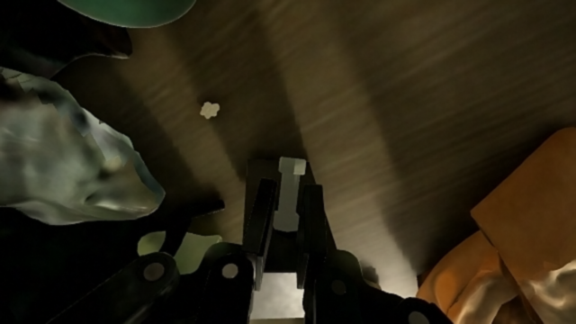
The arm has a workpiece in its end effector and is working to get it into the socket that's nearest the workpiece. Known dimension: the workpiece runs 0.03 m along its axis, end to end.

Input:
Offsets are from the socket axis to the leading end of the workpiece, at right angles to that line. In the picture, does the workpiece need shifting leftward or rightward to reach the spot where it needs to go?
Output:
It needs shifting rightward.

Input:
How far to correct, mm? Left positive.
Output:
-1.4 mm

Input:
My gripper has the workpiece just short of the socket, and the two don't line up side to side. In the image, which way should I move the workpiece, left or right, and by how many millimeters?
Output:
Right, 1.4 mm

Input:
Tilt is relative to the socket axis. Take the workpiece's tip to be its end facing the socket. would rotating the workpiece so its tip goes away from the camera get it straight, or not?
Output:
yes

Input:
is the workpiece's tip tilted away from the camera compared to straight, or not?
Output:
no

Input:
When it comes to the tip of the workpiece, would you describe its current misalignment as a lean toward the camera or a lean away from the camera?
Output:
Toward

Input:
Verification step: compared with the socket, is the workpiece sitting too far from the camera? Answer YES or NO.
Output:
NO

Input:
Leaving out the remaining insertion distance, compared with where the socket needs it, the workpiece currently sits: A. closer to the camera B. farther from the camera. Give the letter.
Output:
A

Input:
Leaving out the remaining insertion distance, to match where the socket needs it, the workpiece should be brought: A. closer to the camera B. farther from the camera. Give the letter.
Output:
B
